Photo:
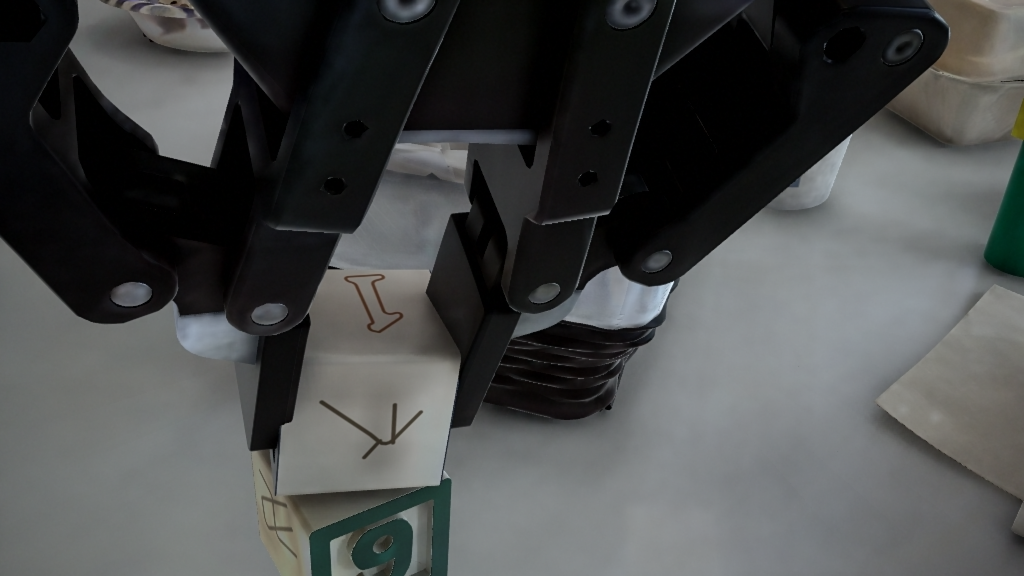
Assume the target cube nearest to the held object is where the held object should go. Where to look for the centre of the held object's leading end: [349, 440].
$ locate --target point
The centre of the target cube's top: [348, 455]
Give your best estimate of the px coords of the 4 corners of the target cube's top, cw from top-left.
[248, 435], [382, 389], [453, 475], [308, 533]
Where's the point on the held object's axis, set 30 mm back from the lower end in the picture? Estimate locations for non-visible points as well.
[360, 310]
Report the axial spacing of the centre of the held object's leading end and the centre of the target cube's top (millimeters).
4 mm
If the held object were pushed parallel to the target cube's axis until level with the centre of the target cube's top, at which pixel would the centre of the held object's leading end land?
[349, 454]
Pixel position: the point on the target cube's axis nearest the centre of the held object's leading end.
[348, 441]
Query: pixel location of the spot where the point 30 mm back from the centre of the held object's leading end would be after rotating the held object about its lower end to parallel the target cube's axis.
[342, 313]
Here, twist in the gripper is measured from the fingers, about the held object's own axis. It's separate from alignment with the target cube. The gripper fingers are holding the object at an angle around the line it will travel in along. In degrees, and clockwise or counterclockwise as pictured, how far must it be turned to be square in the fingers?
6.4 degrees, counterclockwise
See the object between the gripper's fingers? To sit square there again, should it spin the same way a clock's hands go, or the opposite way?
It should spin the opposite way to a clock's hands, by 6.4°.
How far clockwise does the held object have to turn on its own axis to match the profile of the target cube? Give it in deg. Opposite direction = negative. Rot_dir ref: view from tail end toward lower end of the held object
-17.7
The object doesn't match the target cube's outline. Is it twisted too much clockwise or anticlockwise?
clockwise
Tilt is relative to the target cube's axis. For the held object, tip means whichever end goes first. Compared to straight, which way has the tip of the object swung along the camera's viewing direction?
Toward the camera
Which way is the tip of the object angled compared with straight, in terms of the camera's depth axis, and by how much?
Toward the camera, 1.7°
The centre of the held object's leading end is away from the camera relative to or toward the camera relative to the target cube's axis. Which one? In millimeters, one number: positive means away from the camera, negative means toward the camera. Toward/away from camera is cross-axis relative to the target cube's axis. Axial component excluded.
0
